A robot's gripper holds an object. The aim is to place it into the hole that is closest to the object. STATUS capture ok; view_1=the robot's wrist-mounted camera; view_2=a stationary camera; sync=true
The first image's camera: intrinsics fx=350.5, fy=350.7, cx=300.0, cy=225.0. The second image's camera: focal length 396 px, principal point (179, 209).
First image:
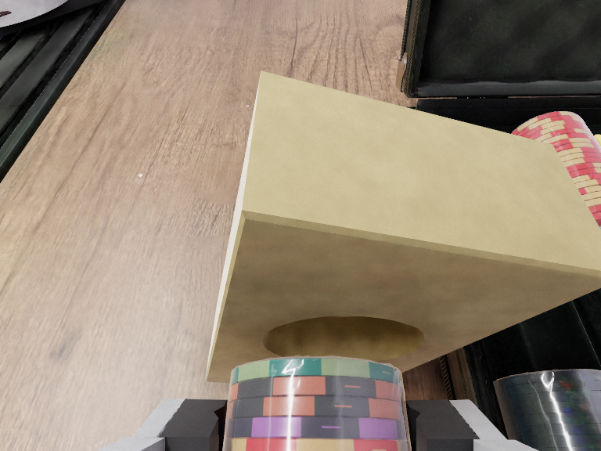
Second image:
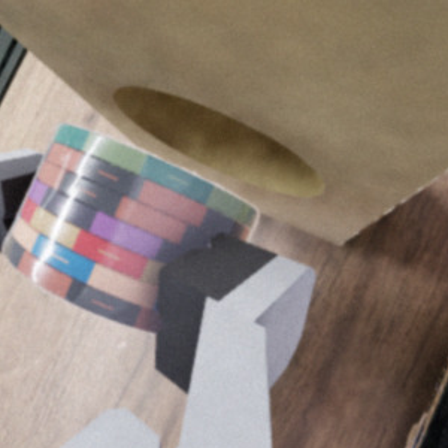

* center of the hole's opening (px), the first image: (342, 344)
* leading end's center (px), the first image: (315, 371)
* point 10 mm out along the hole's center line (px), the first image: (344, 385)
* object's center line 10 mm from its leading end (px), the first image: (316, 418)
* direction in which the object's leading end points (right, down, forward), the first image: [0.01, -0.85, 0.53]
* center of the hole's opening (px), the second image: (215, 148)
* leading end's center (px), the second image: (162, 168)
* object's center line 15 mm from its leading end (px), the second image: (130, 240)
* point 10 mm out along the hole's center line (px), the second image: (193, 196)
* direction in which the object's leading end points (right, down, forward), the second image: [0.40, -0.92, 0.01]
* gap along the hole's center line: 7.6 mm
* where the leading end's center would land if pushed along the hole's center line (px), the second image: (178, 132)
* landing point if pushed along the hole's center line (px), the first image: (315, 340)

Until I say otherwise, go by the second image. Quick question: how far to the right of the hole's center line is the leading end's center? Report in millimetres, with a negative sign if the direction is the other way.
-7.7

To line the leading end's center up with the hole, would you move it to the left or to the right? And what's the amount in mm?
7.7 mm right

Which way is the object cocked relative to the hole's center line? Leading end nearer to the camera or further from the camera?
nearer

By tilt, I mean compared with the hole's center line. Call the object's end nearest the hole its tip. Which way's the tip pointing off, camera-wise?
Toward the camera.

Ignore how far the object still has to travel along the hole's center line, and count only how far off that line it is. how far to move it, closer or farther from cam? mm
closer, 1.6 mm

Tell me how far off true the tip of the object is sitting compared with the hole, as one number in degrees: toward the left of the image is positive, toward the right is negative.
2°

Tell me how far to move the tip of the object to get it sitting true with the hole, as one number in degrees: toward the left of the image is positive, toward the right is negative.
-2°
